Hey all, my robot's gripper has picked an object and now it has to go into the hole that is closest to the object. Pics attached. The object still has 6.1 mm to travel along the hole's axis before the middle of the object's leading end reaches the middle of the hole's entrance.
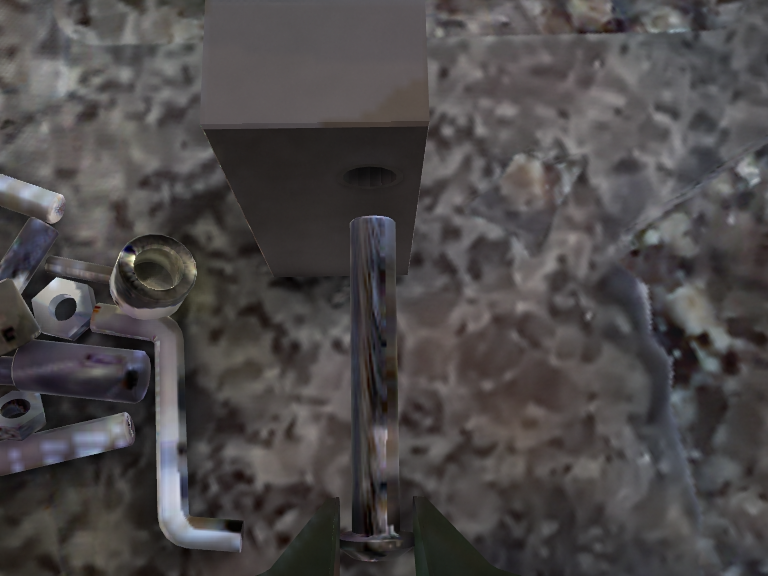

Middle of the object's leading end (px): (372, 220)
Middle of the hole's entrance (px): (369, 177)
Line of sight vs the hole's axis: 67.3 degrees
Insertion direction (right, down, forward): [-0.02, -0.97, 0.25]
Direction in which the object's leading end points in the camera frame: [-0.01, -0.99, 0.15]
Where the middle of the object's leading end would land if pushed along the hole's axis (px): (372, 183)
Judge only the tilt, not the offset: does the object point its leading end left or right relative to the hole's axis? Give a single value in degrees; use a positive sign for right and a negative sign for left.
0.3
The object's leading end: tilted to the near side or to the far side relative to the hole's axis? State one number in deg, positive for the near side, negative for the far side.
6.1
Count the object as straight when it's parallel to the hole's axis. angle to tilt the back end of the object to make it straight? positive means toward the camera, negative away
+6.1°
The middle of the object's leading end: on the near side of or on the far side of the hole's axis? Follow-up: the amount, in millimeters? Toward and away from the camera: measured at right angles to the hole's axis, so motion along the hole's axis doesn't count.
2.3 mm to the far side
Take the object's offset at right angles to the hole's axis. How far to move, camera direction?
2.3 mm toward the camera.
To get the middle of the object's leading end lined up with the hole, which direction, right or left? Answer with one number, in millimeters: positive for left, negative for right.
0.3
